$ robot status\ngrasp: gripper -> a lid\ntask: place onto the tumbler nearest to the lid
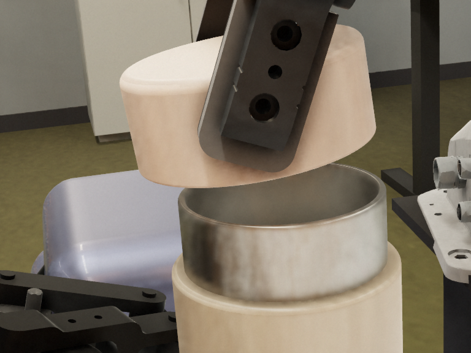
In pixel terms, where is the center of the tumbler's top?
(281, 189)
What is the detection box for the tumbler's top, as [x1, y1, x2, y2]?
[177, 159, 386, 226]
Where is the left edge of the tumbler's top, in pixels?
(176, 196)
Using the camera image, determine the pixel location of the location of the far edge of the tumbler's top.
(278, 160)
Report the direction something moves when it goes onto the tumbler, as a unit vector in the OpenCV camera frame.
[0.07, 0.95, 0.30]
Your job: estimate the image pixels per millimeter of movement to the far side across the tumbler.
1.2
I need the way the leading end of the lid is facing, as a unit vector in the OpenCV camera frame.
[0.18, 0.94, 0.30]
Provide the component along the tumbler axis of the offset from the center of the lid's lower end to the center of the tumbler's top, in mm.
12.9 mm
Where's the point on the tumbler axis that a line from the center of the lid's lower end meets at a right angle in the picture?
(278, 144)
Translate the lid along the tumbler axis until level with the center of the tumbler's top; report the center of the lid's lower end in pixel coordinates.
(259, 191)
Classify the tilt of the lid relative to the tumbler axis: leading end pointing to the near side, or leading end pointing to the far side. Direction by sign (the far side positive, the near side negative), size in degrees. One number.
0.4
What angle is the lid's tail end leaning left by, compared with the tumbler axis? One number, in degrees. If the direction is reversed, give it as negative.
6.3
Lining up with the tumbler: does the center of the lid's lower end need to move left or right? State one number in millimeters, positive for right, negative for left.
5.9
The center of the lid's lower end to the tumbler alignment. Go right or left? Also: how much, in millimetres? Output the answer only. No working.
Right, 5.9 mm
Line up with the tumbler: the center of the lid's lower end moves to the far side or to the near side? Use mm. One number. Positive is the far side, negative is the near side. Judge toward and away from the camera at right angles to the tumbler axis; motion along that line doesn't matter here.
0.6
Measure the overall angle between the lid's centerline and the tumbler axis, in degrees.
6.3°
